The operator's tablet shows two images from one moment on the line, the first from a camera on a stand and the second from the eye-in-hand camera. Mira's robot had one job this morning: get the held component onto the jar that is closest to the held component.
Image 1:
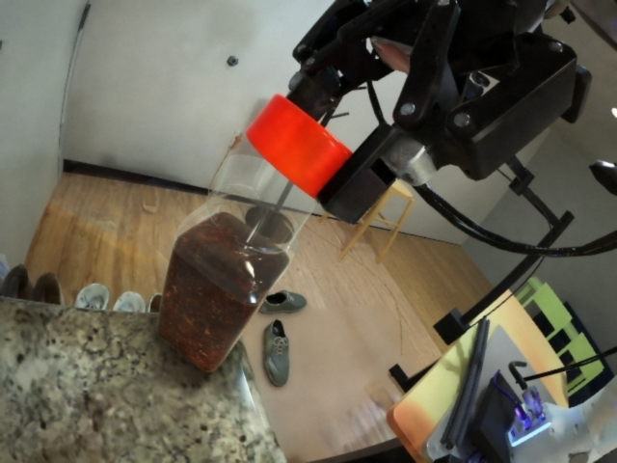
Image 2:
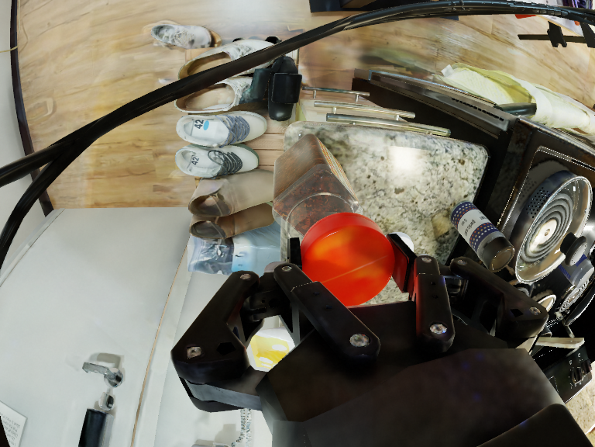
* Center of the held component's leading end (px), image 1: (295, 169)
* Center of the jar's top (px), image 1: (270, 181)
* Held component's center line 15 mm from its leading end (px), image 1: (317, 143)
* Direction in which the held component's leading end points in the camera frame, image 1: [-0.63, 0.71, 0.31]
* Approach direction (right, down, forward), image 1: [-0.48, 0.72, 0.49]
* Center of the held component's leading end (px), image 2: (343, 253)
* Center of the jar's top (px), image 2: (325, 243)
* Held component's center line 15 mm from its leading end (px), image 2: (347, 265)
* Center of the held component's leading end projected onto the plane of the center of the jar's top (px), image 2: (339, 239)
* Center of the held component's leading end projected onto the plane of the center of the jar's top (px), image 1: (281, 194)
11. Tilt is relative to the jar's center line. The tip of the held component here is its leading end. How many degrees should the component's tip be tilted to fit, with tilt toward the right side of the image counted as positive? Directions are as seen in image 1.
10°
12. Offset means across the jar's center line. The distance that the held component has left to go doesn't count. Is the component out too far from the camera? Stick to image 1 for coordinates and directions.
No
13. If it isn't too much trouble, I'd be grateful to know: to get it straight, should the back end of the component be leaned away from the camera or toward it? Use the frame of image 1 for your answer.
Toward
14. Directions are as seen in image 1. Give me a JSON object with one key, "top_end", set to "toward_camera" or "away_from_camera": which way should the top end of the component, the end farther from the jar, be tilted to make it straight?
{"top_end": "toward_camera"}
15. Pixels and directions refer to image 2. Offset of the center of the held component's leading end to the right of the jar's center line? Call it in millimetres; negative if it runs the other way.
9.6
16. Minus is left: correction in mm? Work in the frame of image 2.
-9.6 mm
